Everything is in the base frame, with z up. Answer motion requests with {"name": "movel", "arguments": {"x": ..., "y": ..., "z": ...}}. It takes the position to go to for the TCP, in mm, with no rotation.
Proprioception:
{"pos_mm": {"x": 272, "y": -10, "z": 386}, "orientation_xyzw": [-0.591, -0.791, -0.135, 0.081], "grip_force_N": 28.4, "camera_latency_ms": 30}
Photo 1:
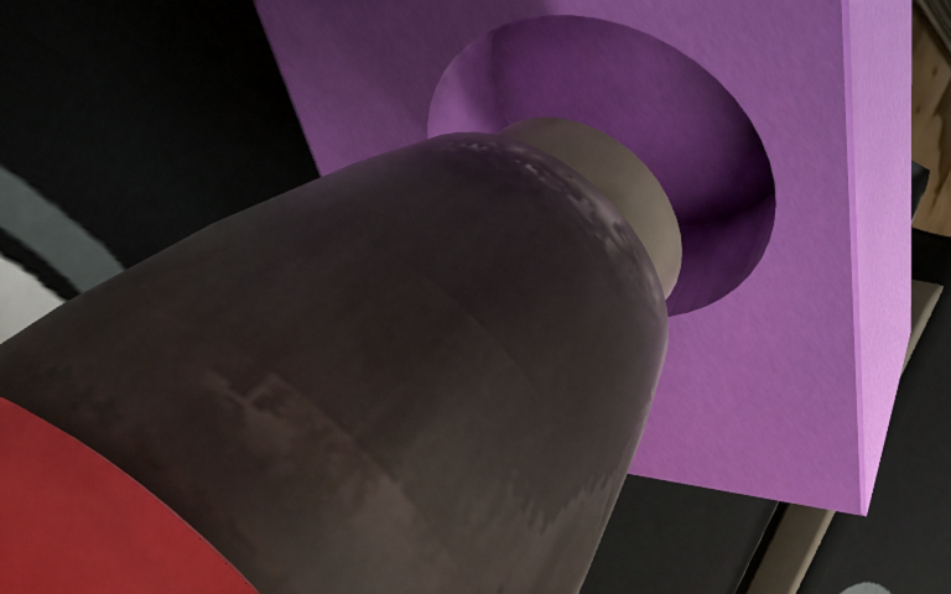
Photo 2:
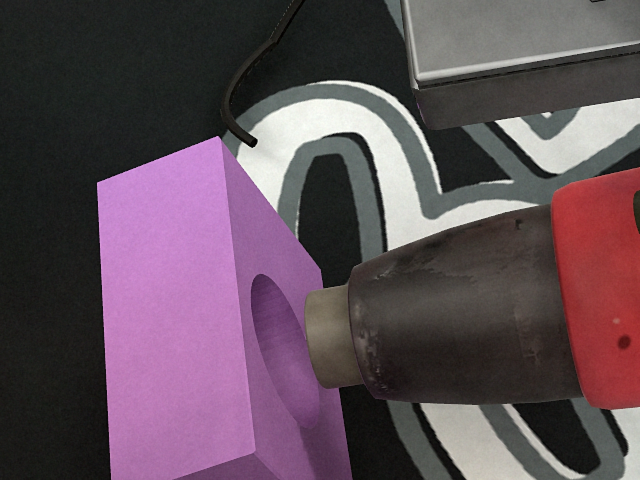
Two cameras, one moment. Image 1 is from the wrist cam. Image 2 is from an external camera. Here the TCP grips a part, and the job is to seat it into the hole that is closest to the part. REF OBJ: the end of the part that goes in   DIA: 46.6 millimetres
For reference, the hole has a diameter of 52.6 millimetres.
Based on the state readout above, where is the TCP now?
{"x": 272, "y": -10, "z": 386}
